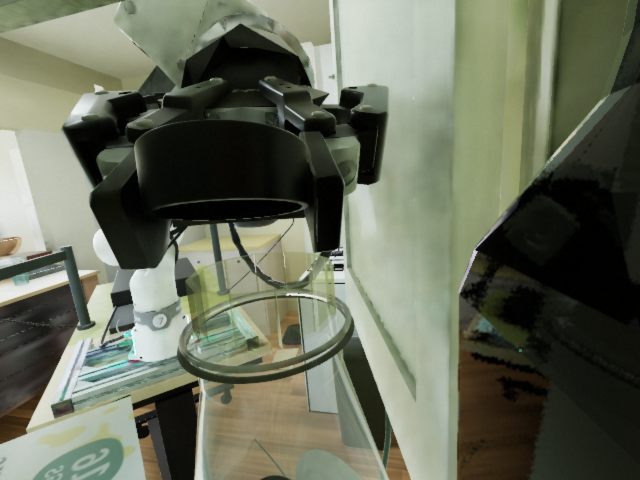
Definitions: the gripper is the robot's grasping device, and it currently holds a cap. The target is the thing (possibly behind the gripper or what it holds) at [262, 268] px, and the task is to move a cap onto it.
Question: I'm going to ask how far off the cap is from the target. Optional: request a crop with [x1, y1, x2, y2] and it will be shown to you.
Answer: [80, 80, 400, 400]
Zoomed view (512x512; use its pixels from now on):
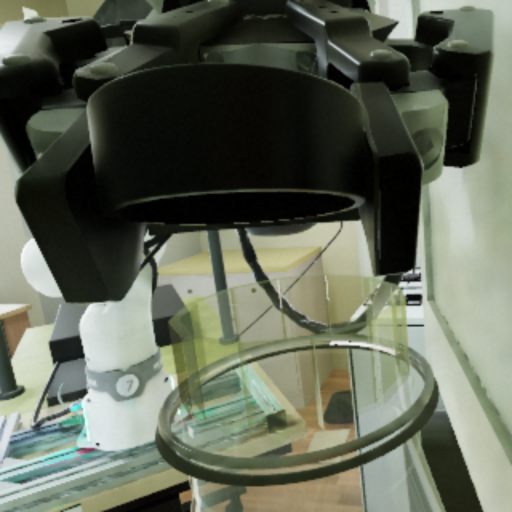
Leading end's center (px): (243, 212)
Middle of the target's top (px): (291, 300)
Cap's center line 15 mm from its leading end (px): (236, 116)
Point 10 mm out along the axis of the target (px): (283, 233)
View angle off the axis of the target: 74°
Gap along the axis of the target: 12.8 mm
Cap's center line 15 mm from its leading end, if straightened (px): (229, 111)
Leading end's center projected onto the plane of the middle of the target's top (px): (254, 291)
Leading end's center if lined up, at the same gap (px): (280, 213)
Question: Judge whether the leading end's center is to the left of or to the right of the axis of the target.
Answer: Left
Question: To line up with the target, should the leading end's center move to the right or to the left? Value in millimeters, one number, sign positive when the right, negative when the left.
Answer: 5.3
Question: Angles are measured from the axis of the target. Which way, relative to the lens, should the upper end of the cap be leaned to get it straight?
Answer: Toward the lens
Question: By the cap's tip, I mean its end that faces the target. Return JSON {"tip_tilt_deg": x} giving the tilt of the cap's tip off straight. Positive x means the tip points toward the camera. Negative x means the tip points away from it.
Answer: {"tip_tilt_deg": 12}
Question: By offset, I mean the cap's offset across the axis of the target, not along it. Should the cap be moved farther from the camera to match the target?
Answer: No
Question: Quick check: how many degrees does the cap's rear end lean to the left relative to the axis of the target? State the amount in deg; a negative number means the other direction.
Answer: -4
